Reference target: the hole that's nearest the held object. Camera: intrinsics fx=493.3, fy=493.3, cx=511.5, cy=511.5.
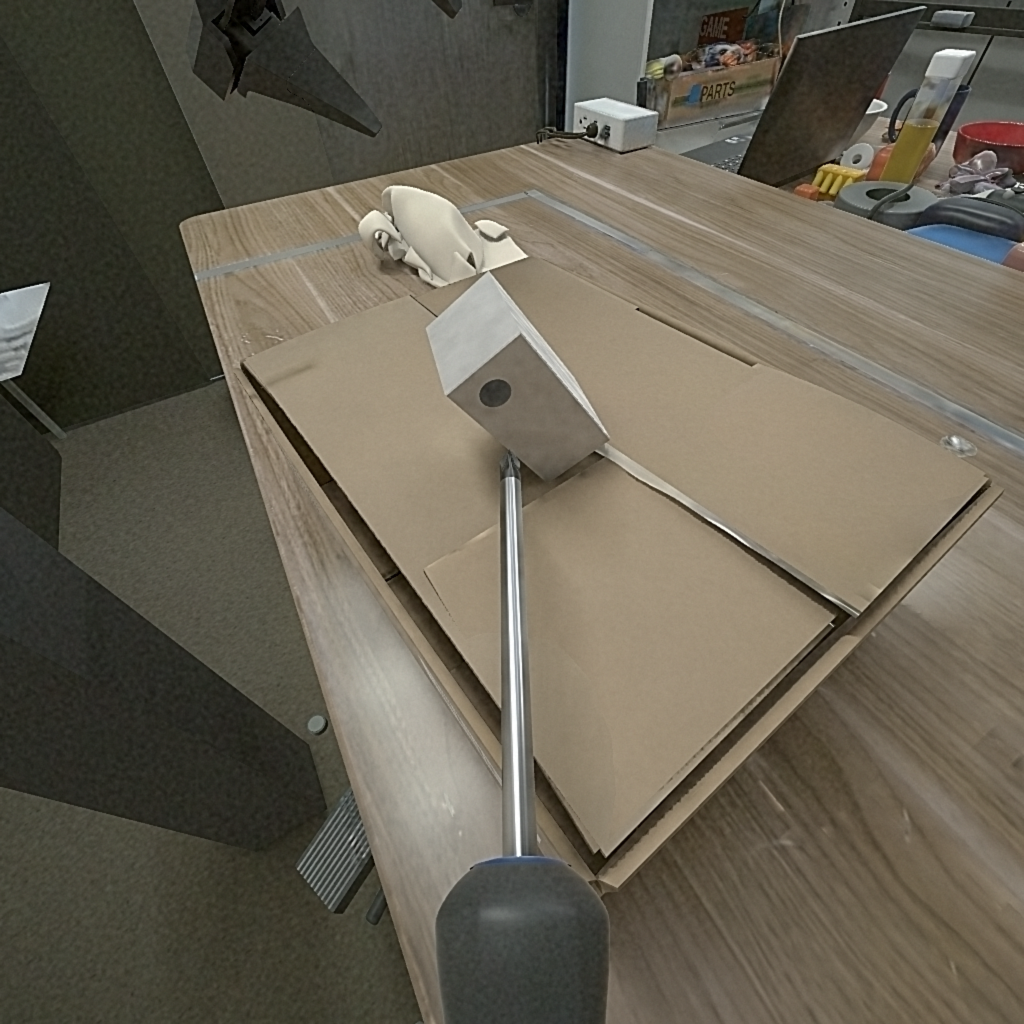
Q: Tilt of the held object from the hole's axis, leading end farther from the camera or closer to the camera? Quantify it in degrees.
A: 4 deg farther
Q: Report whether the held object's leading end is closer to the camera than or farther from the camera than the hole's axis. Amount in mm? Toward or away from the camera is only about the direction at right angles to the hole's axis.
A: 6.8 mm farther
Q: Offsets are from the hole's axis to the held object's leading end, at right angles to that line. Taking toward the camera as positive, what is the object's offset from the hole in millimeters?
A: -6.8 mm
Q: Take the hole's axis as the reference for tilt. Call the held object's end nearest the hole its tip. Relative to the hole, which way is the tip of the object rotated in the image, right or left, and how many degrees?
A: Right, 13 degrees
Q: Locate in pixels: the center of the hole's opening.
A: (495, 393)
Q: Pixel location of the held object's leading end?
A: (509, 451)
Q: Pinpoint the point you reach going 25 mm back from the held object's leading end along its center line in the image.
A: (511, 513)
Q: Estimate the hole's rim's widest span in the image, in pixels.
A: 33
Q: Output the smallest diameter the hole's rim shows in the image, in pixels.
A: 27
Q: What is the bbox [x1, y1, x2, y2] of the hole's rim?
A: [479, 379, 511, 407]
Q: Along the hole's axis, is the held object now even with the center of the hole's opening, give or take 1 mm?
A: no
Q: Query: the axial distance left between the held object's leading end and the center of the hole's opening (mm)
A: 19.7
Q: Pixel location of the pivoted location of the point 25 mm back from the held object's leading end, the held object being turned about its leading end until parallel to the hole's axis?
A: (532, 511)
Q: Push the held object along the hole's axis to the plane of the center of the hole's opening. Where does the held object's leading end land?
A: (494, 412)
